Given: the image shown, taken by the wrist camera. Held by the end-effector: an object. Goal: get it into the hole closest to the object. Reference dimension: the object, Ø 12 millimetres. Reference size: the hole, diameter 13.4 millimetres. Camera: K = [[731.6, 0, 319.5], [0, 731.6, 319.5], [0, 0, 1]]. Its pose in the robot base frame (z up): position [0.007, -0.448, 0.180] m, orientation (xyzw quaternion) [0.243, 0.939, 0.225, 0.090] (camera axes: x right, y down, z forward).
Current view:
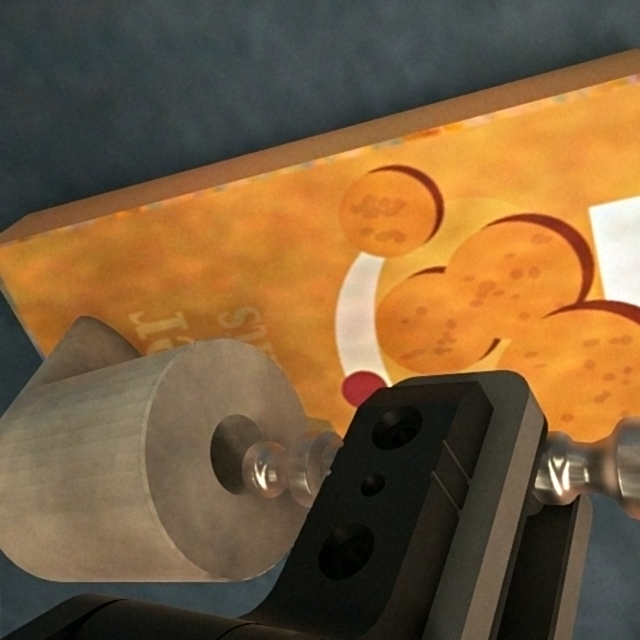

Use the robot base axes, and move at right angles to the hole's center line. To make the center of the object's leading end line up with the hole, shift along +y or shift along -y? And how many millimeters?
4.0 mm -y

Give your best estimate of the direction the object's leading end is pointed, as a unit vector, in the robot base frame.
[0.90, -0.06, -0.43]

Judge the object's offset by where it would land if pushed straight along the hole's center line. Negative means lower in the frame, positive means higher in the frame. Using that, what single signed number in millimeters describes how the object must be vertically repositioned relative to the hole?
+2.8 mm

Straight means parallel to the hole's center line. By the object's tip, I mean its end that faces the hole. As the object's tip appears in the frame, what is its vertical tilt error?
Tip tilted up

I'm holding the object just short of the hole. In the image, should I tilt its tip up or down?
Down

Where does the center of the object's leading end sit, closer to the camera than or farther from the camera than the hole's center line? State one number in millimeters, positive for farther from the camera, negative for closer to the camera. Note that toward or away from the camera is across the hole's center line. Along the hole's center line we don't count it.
2.8

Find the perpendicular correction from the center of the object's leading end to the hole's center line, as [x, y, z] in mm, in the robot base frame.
[0.1, -4.0, 0.2]

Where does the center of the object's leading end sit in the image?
(255, 469)

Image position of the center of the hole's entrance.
(239, 454)

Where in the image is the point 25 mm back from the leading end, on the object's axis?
(378, 468)

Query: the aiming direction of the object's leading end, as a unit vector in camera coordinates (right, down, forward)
[-0.78, 0.13, 0.61]

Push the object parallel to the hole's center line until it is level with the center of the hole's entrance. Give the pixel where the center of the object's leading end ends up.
(253, 469)
